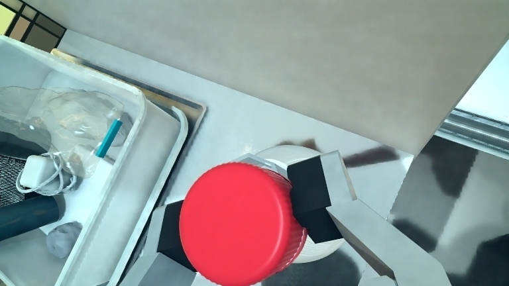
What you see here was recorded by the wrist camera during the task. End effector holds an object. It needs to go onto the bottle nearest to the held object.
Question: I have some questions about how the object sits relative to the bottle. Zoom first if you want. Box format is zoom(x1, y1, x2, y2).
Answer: zoom(140, 56, 370, 286)
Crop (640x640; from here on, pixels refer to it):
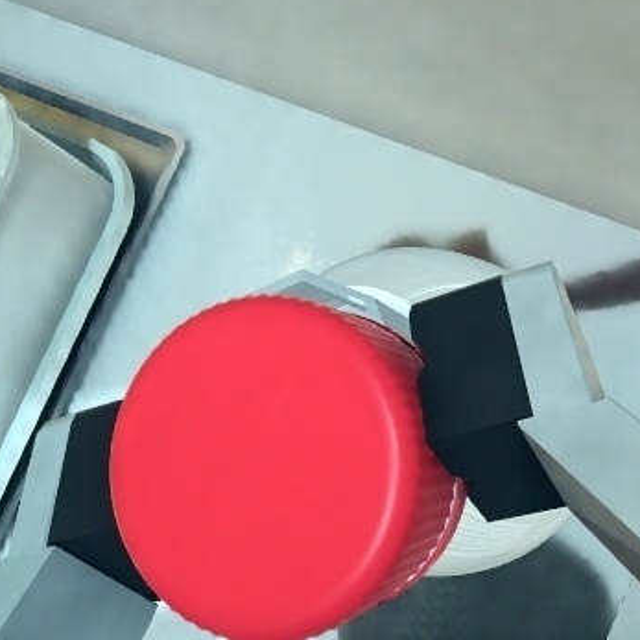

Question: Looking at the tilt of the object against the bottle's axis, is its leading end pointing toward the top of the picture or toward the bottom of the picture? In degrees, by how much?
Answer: 1 degree up

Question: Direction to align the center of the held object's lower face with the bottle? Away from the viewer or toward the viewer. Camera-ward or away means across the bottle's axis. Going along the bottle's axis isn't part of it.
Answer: Away

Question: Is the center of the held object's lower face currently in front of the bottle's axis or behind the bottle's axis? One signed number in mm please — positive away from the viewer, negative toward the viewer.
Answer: -6.5

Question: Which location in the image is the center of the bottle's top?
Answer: (298, 375)

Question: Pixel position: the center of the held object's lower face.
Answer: (329, 456)

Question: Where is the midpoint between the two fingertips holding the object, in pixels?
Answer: (305, 365)

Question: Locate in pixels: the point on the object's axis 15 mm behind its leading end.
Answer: (276, 460)

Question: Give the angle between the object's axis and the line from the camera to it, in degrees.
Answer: 19

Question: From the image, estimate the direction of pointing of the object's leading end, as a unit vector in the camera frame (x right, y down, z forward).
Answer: [0.34, 0.21, 0.91]

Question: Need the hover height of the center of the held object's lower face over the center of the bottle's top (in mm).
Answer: 3.9

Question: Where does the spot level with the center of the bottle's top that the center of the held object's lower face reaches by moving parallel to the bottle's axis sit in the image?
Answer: (340, 456)

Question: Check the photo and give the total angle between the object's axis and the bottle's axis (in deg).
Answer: 1
